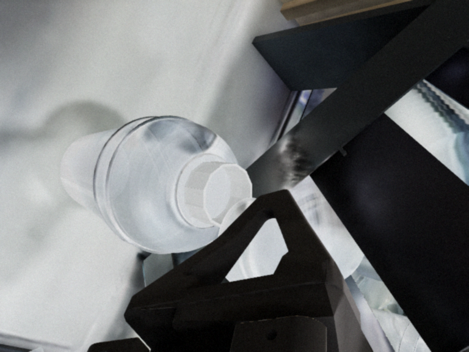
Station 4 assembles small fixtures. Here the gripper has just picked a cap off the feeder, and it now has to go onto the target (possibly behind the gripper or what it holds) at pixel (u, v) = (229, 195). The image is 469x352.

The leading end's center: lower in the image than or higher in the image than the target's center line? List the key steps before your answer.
Leading end at [249, 241], target at [229, 195]
Gap along the axis ≈ 30.1 mm
Pushed straight on, it lands at [210, 229]
Its miss has a component of 37.4 px toward the bottom of the picture
Scale that way ≈ 1.84 px/mm
Offset = 37.4 / 1.84 = 20.3 mm
So: lower

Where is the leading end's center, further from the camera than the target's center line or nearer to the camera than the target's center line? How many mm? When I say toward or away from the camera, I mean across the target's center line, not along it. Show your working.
Leading end at [249, 241], target at [229, 195]
Gap along the axis ≈ 30.1 mm
Pushed straight on, it lands at [210, 229]
Its miss has a component of 9.5 px nearer to the camera
Scale that way ≈ 1.39 px/mm
Offset = 9.5 / 1.39 = 6.8 mm
So: 6.8 mm nearer

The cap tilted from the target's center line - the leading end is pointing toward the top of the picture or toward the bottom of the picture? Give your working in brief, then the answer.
Leading end at [249, 241]
20 mm back along its center line: [282, 247]
If it were straight, that would be at [280, 251]
The difference has a component of 3.7 px toward the top of the picture
At about 2.26 px/mm, that's 3.7 / 2.26 = 1.6 mm
Its rear end leans asin(1.6 / 20) = 5° that way, so its leading end points toward the bottom of the picture
So: down

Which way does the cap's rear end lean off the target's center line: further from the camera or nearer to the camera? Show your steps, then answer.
Leading end at [249, 241]
20 mm back along its center line: [282, 247]
If it were straight, that would be at [280, 251]
The difference has a component of 1.5 px further from the camera
At about 1.45 px/mm, that's 1.5 / 1.45 = 1.0 mm
Its rear end leans asin(1.0 / 20) = 3° that way, so its leading end points nearer to the camera
So: further
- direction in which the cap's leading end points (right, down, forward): [-0.71, -0.03, 0.70]
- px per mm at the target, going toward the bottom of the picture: 1.8
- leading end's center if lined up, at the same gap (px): [268, 203]
